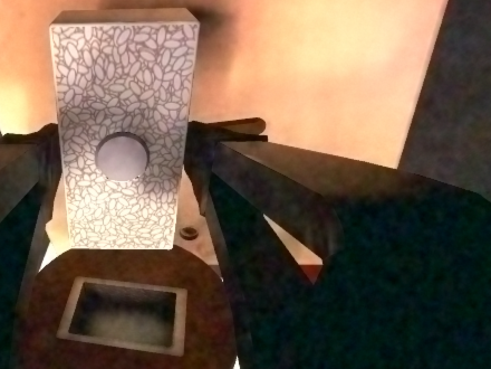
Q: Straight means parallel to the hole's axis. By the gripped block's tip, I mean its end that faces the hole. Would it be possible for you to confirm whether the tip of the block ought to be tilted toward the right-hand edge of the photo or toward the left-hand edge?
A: It ought to be tilted toward the right-hand edge.
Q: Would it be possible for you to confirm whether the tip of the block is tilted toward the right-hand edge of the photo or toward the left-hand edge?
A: It is tilted toward the left-hand edge.
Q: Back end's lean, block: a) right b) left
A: a
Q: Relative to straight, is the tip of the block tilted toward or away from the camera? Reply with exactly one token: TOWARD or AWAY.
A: TOWARD
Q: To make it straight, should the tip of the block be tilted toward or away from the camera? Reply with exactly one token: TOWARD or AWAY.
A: AWAY
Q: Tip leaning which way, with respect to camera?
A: Toward the camera.
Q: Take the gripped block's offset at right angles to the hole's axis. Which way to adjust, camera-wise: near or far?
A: Near.
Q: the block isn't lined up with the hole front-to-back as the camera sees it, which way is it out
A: back, away from the camera
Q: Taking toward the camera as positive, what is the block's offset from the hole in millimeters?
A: -20.3 mm
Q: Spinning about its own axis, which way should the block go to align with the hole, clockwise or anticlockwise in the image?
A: It should go clockwise.
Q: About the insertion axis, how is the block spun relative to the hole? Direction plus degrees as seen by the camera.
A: CCW 10°
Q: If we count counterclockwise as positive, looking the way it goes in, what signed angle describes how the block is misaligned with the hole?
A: 10°
